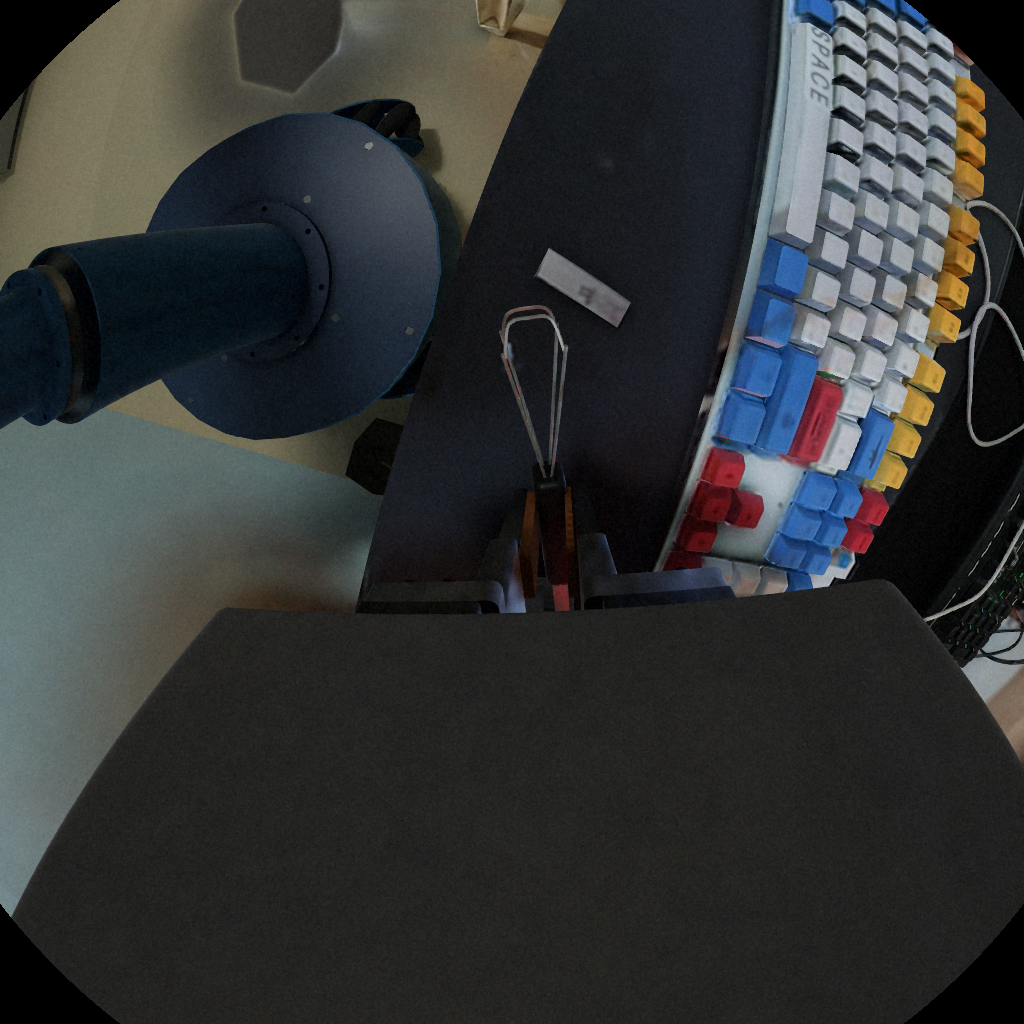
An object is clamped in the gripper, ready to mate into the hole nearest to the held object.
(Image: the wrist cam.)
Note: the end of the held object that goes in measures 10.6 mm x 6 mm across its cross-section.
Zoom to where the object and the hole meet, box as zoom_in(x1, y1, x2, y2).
zoom_in(510, 550, 610, 650)
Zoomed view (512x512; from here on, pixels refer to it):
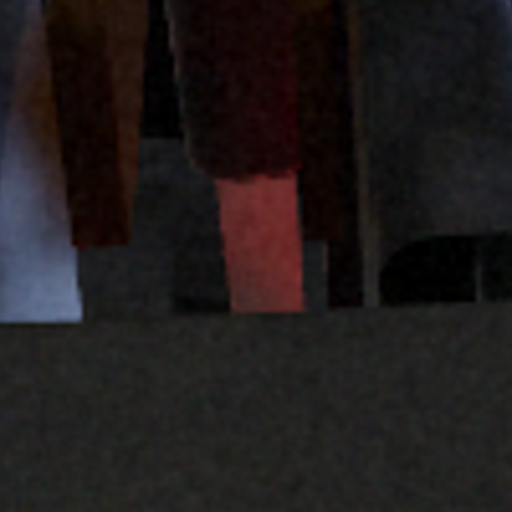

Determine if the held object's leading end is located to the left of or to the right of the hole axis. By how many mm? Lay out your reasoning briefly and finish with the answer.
Leading end at [264, 299], hole at [221, 297]
Gap along the axis ≈ 2.4 mm
Pushed straight in, it lands at [259, 314]
Its miss has a component of 41.5 px to the right
Scale that way ≈ 11.32 px/mm
Offset = 41.5 / 11.32 = 3.7 mm
=> 3.7 mm right

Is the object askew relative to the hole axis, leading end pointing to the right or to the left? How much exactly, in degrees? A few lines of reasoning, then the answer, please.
Leading end at [264, 299]
30 mm back along its center line: [244, 99]
If it were straight, that would be at [327, 94]
The difference has a component of 78.0 px to the left
At about 13.0 px/mm, that's 78.0 / 13.0 = 6.0 mm
Its back end leans asin(6.0 / 30) = 12° that way, so its leading end points to the right
=> 12 degrees right

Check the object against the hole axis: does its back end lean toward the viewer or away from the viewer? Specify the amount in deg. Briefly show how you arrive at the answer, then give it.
Leading end at [264, 299]
30 mm back along its center line: [244, 99]
If it were straight, that would be at [327, 94]
The difference has a component of 21.6 px toward the viewer
At about 10.24 px/mm, that's 21.6 / 10.24 = 2.1 mm
Its back end leans asin(2.1 / 30) = 4° that way, so its leading end points away from the viewer
=> 4 degrees toward

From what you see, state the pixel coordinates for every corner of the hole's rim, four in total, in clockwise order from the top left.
[171, 231], [268, 237], [272, 366], [171, 360]

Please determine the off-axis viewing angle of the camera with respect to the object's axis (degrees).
31
